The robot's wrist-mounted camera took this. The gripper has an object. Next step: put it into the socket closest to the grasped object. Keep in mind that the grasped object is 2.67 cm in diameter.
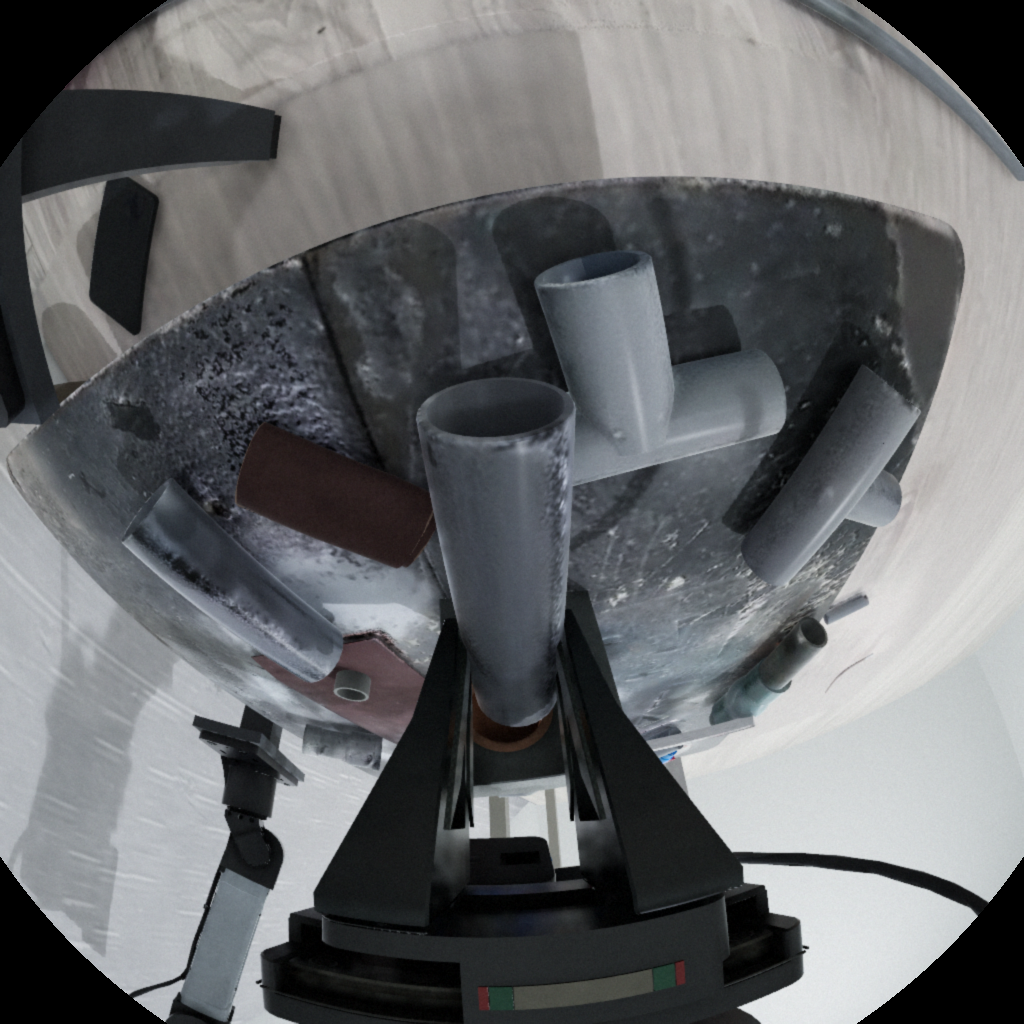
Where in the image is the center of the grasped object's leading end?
(516,690)

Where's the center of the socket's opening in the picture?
(504,705)

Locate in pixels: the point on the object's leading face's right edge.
(557,696)

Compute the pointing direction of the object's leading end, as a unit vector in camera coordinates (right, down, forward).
[0.04, 0.78, 0.62]

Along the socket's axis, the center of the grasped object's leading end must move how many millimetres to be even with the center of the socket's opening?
15.4 mm

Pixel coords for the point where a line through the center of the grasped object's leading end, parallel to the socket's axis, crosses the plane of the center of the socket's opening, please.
(512,706)

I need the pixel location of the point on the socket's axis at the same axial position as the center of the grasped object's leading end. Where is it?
(508,689)

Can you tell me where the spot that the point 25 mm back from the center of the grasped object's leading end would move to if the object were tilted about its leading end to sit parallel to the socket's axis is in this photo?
(526,655)

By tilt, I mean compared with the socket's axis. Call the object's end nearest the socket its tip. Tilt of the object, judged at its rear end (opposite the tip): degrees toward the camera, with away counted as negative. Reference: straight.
-2.9°

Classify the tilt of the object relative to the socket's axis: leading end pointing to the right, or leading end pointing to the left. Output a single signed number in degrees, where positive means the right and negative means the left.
8.9

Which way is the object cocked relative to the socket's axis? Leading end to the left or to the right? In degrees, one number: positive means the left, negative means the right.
-8.9

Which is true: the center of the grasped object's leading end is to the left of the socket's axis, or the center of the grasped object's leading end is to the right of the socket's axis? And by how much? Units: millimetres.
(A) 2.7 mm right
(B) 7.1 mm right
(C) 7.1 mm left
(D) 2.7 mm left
A

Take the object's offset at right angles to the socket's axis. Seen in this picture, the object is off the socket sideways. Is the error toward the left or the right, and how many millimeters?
Toward the right, 2.7 mm
